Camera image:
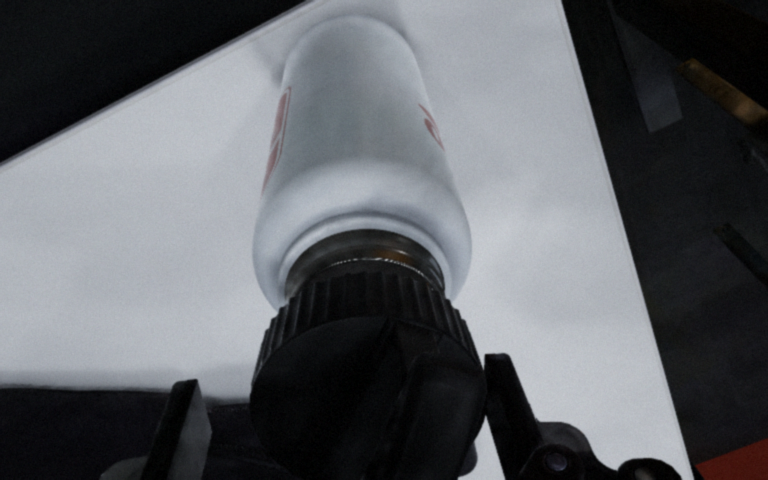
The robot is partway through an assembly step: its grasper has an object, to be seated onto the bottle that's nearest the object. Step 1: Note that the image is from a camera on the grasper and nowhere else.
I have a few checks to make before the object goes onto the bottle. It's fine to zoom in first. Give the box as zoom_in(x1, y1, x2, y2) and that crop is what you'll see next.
zoom_in(90, 70, 500, 480)
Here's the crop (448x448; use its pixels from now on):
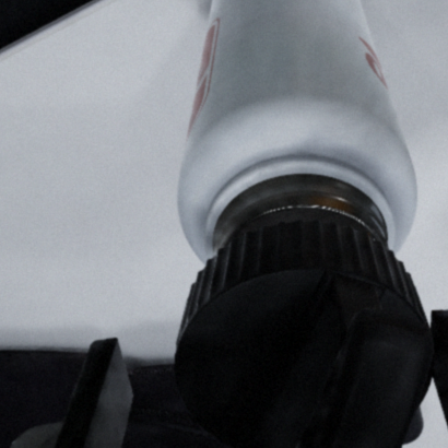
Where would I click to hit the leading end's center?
(303, 317)
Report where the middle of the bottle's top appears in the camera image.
(302, 273)
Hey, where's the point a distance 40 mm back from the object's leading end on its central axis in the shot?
(309, 426)
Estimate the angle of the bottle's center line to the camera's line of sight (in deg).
44°
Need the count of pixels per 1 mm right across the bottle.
3.0
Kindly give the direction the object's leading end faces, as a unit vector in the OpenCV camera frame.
[-0.06, -0.48, 0.88]
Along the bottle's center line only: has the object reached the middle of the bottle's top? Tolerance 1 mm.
no
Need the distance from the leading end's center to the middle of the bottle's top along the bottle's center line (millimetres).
25.3 mm
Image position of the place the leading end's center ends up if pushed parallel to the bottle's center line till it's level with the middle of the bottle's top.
(299, 258)
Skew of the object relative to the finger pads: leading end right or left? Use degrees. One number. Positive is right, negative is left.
0
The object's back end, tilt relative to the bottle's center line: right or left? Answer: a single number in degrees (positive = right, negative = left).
0
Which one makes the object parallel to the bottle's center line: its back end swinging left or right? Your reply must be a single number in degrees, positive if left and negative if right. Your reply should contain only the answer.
0
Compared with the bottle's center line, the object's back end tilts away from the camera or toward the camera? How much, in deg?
toward, 8°
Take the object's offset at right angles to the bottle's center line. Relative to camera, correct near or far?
Far
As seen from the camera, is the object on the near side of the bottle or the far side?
near
